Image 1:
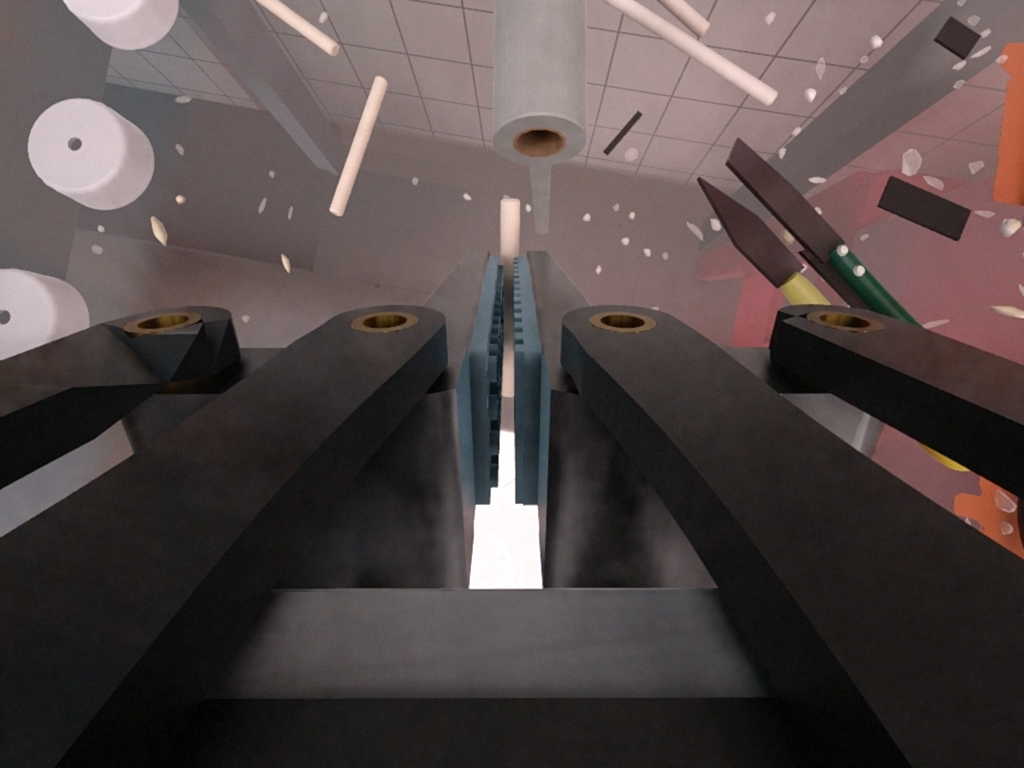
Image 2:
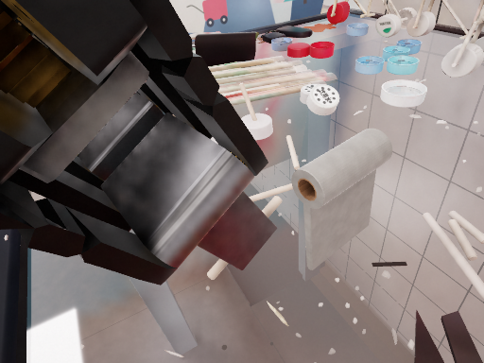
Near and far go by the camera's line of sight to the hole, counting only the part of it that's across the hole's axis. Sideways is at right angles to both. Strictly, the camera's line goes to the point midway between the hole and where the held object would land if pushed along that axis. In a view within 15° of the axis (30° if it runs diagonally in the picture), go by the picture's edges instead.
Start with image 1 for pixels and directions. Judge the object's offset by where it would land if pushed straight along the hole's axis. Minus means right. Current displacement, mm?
6.1 mm
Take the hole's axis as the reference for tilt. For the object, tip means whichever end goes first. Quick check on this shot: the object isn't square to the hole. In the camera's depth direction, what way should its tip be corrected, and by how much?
Away from the camera, 27°
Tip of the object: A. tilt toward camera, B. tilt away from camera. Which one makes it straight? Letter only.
B
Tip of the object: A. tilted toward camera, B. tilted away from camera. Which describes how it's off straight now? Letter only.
A
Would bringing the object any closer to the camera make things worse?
No
